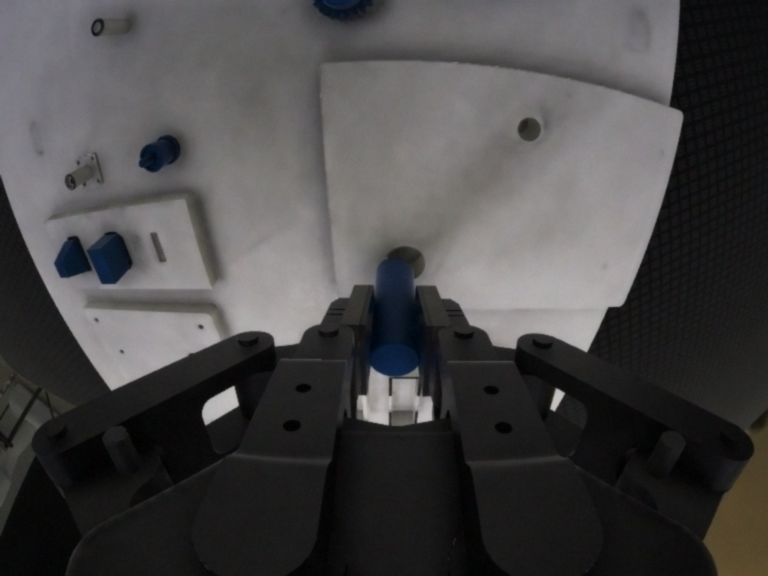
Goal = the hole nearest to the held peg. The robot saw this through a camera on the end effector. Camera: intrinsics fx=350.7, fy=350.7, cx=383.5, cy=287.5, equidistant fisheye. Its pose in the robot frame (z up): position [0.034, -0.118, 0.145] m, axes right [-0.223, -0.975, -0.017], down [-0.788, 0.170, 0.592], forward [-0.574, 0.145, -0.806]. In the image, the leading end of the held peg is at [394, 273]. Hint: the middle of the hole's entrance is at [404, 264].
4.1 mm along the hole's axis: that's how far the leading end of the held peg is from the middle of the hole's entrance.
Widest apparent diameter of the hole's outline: 41 px
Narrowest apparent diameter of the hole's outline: 34 px
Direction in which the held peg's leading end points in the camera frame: [0.03, -0.58, 0.82]
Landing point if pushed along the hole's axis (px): [394, 267]
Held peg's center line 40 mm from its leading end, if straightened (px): [395, 342]
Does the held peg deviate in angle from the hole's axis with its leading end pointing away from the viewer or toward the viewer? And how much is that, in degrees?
Away, 1°
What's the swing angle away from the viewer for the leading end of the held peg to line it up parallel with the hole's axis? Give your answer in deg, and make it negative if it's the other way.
-1
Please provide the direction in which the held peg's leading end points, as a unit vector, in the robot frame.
[-0.02, 0.00, -1.00]
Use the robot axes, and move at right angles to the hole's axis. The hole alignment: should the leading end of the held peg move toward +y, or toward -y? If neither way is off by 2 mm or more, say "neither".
-y
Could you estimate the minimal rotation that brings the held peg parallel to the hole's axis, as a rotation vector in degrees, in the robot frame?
[0, -1, 0]
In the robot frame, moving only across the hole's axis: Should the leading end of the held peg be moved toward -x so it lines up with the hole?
No
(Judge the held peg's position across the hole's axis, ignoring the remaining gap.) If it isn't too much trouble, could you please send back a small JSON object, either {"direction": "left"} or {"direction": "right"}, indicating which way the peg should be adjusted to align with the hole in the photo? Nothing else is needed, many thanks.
{"direction": "right"}
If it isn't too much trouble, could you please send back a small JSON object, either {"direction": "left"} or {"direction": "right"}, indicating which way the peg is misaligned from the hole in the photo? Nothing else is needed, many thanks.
{"direction": "left"}
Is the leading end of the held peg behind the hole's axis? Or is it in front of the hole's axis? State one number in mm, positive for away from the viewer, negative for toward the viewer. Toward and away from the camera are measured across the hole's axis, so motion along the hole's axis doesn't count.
2
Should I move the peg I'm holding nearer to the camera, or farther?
I should move it nearer.
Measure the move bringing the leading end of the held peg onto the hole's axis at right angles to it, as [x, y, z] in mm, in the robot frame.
[0.8, -4.4, 0.0]
